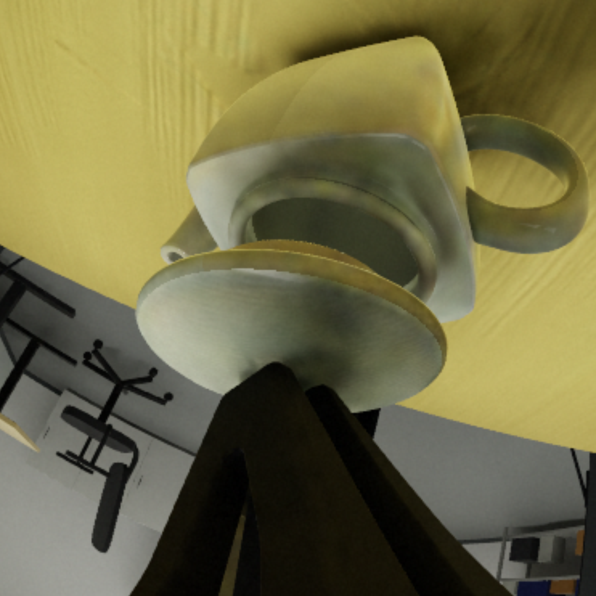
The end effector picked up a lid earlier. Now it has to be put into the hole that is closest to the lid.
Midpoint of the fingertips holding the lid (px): [277, 390]
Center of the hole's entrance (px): [326, 269]
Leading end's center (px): [296, 300]
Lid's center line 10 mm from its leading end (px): [288, 346]
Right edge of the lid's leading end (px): [388, 318]
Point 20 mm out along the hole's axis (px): [299, 346]
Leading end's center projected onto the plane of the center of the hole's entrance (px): [317, 244]
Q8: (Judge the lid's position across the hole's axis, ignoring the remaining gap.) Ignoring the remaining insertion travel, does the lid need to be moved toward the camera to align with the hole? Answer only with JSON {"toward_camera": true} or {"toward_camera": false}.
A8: {"toward_camera": false}
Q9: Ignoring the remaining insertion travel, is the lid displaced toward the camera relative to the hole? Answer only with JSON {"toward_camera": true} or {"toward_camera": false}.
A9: {"toward_camera": true}
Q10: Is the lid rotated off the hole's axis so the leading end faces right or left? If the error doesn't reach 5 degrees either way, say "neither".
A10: Left
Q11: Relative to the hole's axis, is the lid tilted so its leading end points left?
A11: Yes
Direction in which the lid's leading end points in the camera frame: [0.11, -0.73, 0.67]
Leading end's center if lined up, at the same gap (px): [307, 323]
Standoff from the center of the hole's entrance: 14.6 mm
